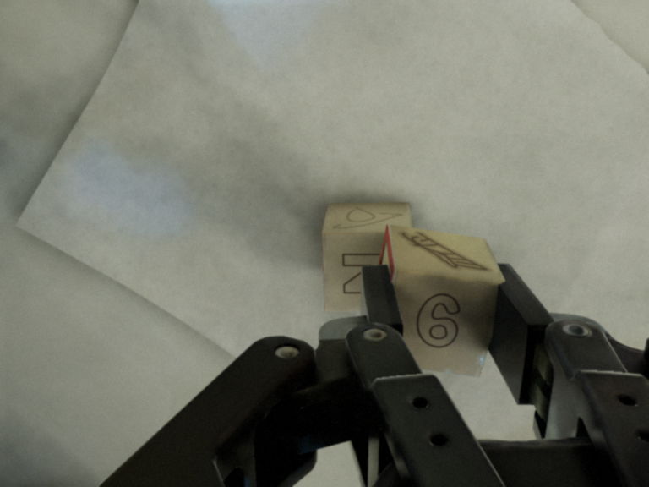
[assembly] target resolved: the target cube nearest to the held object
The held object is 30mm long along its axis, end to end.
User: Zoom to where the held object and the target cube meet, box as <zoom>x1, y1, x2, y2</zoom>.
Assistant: <zoom>259, 0, 649, 390</zoom>
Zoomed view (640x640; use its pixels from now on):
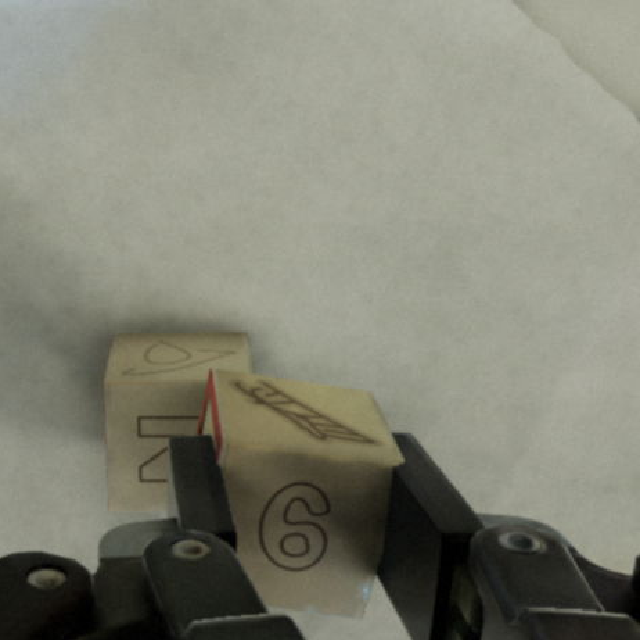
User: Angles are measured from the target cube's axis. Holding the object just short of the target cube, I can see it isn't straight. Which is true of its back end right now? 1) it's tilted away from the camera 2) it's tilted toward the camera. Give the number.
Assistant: 1
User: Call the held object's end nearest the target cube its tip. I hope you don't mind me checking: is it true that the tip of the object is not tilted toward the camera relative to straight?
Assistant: No
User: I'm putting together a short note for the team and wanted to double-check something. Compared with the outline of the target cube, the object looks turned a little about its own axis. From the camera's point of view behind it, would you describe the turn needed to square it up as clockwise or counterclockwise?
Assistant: Counterclockwise
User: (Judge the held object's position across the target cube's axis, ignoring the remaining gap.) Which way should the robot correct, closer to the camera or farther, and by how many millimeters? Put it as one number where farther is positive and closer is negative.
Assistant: +3 mm
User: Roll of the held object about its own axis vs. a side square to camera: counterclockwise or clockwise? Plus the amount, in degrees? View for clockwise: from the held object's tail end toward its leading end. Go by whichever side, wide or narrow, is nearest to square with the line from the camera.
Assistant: Clockwise, 25°
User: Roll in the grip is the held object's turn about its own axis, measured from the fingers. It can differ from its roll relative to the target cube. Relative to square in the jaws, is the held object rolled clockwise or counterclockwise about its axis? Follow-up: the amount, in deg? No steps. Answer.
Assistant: Clockwise, 9°
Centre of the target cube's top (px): (179, 449)
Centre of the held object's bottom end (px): (272, 449)
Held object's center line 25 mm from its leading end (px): (290, 520)
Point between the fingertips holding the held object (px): (281, 484)
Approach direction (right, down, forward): [0.08, -0.39, 0.92]
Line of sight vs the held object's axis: 29°
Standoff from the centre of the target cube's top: 9 mm
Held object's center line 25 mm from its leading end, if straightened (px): (284, 515)
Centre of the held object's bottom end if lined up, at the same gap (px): (178, 470)
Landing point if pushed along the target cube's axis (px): (269, 429)
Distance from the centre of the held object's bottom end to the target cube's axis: 18 mm
